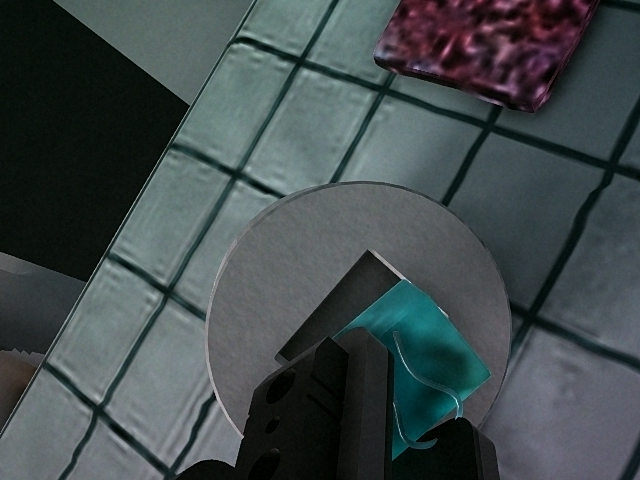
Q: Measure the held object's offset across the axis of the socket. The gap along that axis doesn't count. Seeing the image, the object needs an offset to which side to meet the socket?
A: The left
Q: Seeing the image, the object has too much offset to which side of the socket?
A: The right
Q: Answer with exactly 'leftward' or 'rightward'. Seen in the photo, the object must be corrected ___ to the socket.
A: leftward
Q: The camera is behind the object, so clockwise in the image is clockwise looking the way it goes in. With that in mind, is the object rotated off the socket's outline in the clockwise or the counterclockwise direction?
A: It's rotated off in the clockwise direction.
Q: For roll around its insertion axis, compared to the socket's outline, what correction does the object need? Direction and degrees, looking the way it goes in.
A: Counterclockwise 10°
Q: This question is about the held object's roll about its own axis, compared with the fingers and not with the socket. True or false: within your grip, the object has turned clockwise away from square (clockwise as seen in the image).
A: True
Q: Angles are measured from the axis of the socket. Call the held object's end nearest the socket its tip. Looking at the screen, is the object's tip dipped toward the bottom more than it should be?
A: No
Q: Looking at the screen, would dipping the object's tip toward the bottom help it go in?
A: Yes
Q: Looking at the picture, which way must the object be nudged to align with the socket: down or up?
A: Up
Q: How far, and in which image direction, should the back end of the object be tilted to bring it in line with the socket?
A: 7° to the left
